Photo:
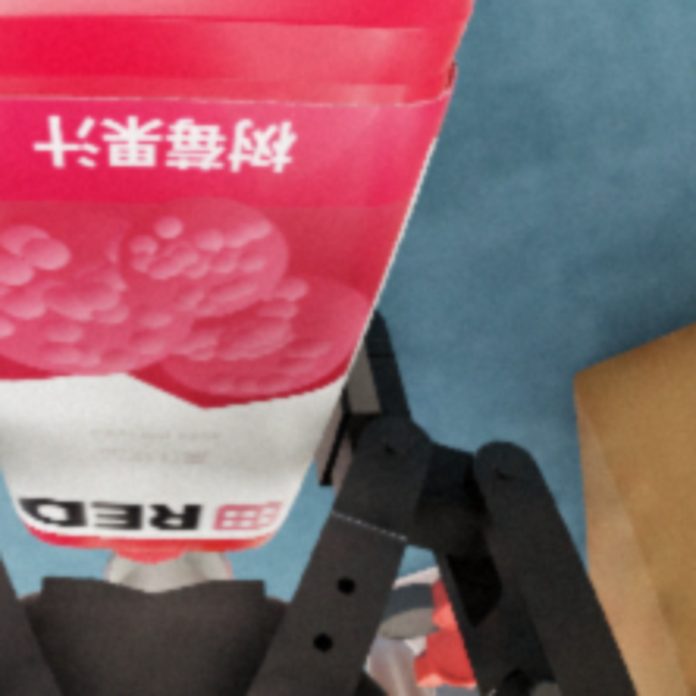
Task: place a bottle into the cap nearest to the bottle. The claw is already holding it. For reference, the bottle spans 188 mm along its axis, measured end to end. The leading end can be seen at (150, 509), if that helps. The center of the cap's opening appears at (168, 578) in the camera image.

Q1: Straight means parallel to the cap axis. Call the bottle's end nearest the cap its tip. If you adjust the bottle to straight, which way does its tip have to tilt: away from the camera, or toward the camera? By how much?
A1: Toward the camera, 11 degrees

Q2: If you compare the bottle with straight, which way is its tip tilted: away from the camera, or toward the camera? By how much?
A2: Away from the camera, 11 degrees

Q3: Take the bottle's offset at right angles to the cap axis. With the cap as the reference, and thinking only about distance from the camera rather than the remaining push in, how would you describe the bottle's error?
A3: Further from the camera than the target

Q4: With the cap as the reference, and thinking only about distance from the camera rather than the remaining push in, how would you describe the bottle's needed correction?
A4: Closer to the camera

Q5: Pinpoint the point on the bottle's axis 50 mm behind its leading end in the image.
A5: (152, 430)

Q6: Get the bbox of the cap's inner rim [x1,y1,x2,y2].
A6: [109, 530, 227, 631]

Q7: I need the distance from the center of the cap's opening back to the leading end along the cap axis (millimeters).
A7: 20 mm

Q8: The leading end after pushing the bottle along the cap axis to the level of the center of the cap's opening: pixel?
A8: (149, 543)

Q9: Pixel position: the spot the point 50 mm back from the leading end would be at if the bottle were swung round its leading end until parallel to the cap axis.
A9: (153, 396)
